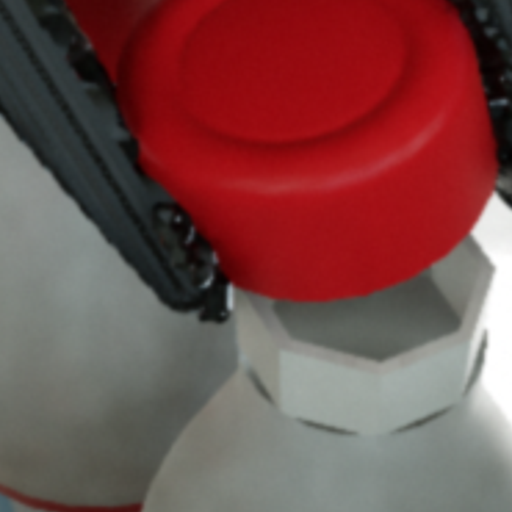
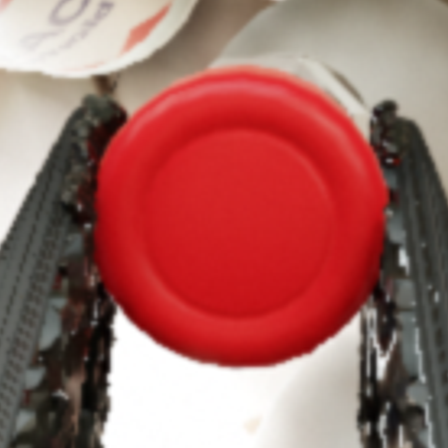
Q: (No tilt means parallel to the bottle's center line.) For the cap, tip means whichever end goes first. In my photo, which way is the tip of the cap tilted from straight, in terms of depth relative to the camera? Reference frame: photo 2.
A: Away from the camera

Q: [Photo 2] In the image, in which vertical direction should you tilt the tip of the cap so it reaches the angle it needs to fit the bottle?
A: Down

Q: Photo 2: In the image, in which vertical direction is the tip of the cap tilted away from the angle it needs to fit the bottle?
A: Up

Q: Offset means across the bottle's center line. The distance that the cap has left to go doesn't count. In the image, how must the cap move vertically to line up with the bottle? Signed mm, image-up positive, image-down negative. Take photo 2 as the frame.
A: +4.9 mm

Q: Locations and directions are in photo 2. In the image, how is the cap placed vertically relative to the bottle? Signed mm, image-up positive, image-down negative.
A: -4.9 mm
